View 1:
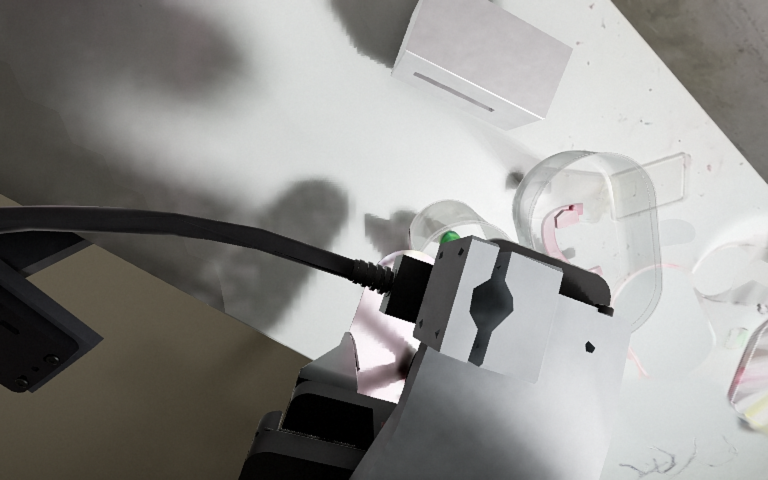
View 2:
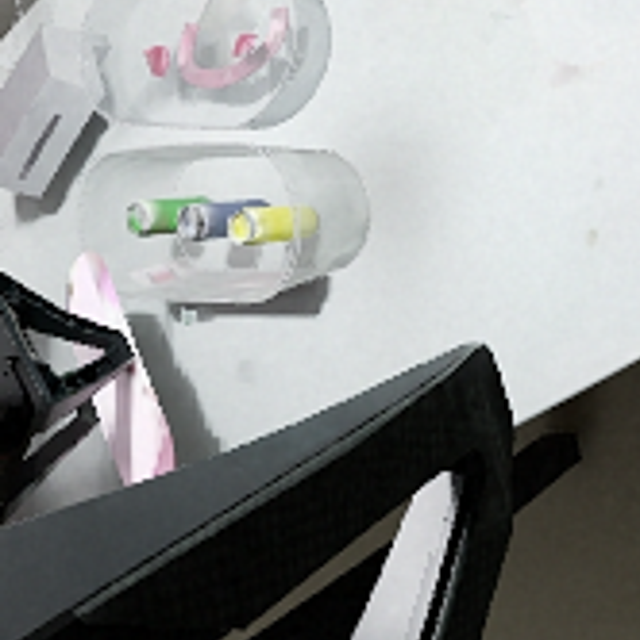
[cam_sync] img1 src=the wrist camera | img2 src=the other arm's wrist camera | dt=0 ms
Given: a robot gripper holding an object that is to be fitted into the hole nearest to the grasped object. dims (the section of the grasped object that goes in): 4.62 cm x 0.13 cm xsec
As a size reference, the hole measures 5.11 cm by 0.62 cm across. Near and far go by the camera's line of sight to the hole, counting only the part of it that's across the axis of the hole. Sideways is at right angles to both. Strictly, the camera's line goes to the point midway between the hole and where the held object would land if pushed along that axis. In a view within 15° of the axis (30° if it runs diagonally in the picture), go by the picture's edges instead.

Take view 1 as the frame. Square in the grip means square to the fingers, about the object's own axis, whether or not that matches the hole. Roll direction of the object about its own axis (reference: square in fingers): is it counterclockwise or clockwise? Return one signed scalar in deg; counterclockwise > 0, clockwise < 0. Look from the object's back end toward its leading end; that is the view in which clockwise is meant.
-2.0
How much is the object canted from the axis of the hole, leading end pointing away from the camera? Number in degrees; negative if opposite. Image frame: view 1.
0.6
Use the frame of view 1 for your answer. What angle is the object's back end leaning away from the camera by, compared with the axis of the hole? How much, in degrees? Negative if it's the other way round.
-0.6
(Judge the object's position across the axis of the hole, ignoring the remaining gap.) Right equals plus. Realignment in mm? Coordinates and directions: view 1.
-14.7 mm
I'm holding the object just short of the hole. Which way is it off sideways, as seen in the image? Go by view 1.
Right.
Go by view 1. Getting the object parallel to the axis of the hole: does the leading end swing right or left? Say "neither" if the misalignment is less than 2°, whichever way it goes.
neither
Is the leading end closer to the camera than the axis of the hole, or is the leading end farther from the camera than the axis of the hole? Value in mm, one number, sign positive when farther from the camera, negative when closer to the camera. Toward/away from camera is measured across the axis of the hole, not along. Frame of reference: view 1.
-2.8
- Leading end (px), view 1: (421, 251)
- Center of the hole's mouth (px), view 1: (455, 92)
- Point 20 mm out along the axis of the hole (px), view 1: (442, 126)
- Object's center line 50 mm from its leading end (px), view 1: (391, 331)
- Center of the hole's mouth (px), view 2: (38, 147)
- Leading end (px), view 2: (75, 263)
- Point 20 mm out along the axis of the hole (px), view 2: (45, 175)
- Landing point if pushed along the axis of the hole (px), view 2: (39, 127)
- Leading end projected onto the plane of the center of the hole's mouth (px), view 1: (480, 99)
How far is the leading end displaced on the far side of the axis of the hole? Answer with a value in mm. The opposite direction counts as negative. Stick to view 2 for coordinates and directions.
-14.7
